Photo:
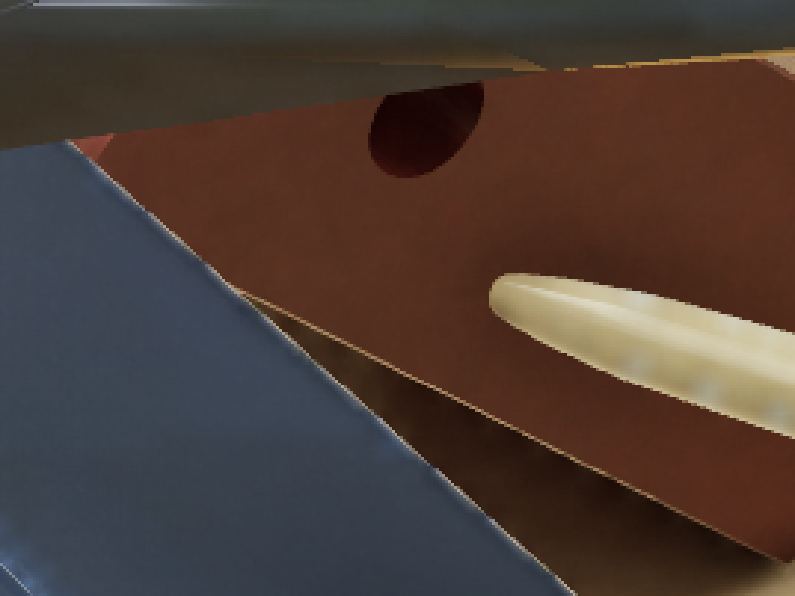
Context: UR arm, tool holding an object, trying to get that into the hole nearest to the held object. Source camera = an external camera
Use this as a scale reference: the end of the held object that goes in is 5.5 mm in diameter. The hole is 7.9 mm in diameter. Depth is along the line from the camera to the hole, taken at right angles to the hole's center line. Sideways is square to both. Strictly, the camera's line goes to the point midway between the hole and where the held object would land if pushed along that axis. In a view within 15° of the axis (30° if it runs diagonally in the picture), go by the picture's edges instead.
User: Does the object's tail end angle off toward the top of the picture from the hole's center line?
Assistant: Yes
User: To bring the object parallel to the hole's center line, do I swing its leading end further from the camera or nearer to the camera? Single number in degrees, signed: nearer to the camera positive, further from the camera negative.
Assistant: 19
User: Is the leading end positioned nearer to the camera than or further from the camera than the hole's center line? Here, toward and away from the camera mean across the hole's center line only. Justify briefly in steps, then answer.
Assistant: Leading end at (502, 294), hole at (426, 118)
Gap along the axis ≈ 7.1 mm
Pushed straight in, it lands at (433, 233)
Its miss has a component of 81.5 px further from the camera
Scale that way ≈ 11.46 px/mm
Offset = 81.5 / 11.46 = 7.1 mm
Final answer: Further
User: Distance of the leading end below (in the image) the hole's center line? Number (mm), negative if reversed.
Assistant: 4.7
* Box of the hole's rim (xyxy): [368, 58, 483, 178]
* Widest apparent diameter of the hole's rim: 138 px
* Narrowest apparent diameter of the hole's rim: 92 px
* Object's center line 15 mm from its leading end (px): (636, 337)
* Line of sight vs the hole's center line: 48°
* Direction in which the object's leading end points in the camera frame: [-0.52, -0.14, 0.84]
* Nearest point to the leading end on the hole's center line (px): (495, 178)
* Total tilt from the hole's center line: 23°
